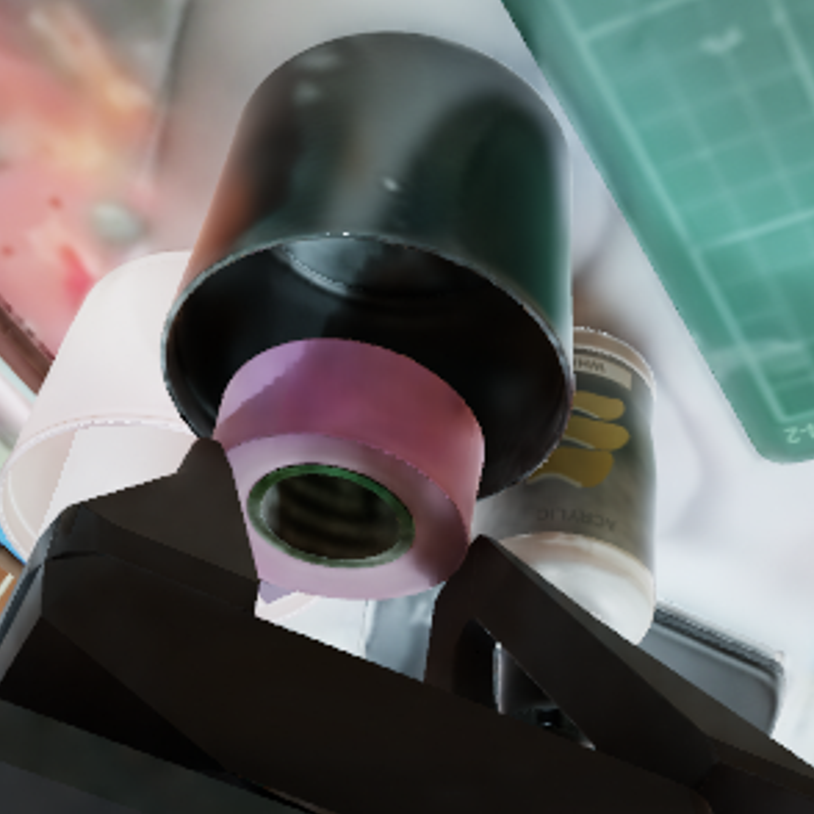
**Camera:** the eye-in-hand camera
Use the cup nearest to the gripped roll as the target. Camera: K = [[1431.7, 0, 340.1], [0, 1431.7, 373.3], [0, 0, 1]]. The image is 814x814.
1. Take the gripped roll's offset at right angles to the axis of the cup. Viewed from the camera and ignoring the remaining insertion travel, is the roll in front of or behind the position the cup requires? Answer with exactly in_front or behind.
behind
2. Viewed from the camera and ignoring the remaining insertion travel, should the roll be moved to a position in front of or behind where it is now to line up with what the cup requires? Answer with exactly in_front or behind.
in_front
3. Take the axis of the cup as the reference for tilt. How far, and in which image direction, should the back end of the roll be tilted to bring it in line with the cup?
2° to the right
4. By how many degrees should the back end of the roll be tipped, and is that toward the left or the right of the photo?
2°, toward the right.
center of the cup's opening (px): (363, 389)
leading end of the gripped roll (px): (351, 430)
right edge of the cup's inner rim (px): (561, 424)
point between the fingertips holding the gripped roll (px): (330, 521)
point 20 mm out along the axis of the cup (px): (345, 489)
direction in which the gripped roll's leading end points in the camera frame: [0.17, -0.74, 0.66]
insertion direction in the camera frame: [0.14, -0.73, 0.67]
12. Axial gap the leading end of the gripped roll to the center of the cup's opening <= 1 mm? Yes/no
no
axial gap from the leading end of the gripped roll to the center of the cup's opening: 4.4 mm
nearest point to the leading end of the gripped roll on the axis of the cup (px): (359, 410)
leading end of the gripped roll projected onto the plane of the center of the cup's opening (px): (354, 409)
